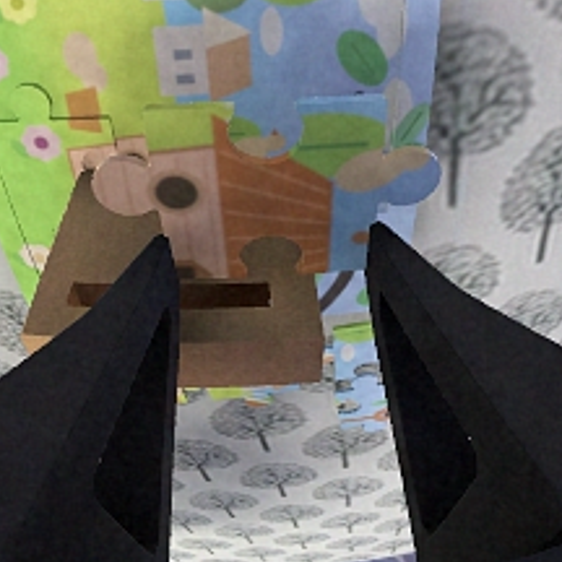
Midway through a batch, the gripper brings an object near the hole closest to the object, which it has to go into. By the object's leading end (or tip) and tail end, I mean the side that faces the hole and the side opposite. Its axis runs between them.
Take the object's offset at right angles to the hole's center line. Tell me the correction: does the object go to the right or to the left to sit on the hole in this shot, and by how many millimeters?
To the left, 23.5 millimeters

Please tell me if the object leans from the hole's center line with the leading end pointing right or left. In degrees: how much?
left, 0.1°

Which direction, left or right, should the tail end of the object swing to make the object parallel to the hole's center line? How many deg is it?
left, 0.1°

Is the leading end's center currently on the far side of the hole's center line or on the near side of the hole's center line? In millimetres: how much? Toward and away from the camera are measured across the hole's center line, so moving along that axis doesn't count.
near side, 5.7 mm

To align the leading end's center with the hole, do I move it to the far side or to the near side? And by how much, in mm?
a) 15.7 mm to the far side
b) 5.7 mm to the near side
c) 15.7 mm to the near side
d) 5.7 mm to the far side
d
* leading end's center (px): (271, 273)
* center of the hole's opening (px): (167, 296)
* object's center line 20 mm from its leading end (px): (270, 203)
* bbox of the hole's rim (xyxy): [65, 281, 271, 306]
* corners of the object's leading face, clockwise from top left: (173, 271), (368, 263), (369, 270), (172, 279)
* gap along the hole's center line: 10.4 mm
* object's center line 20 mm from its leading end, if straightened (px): (269, 202)
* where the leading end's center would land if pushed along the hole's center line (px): (272, 304)
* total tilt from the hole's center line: 0.7°
